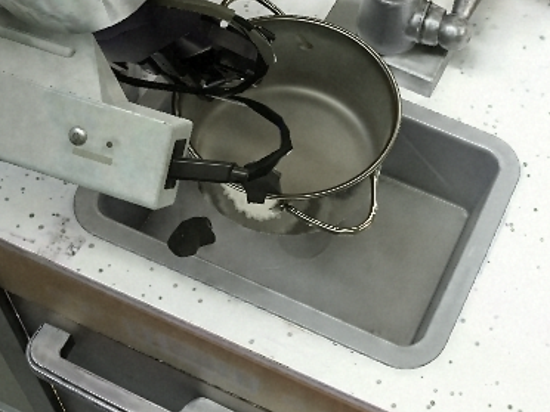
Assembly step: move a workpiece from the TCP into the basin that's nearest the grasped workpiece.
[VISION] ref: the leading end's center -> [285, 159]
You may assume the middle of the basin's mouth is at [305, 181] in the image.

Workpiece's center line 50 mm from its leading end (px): [288, 113]
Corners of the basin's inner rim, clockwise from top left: [210, 35], [506, 156], [417, 353], [87, 209]
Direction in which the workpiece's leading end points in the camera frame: [-0.13, 0.50, 0.86]
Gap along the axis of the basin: 32.2 mm
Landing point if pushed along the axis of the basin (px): [285, 186]

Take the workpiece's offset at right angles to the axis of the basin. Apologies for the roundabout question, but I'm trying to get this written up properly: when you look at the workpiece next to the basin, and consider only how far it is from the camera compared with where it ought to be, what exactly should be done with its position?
Move it farther from the camera

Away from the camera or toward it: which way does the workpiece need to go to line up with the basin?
away

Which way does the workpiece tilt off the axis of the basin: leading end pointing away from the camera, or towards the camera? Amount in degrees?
Away, 1°

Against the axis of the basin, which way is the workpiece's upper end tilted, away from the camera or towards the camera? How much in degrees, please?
Towards, 1°

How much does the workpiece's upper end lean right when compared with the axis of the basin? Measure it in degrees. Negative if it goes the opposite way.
+1

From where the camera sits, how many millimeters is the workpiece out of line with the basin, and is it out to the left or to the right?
13.3 mm, to the left

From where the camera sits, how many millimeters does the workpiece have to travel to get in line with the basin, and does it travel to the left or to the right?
13.3 mm, to the right
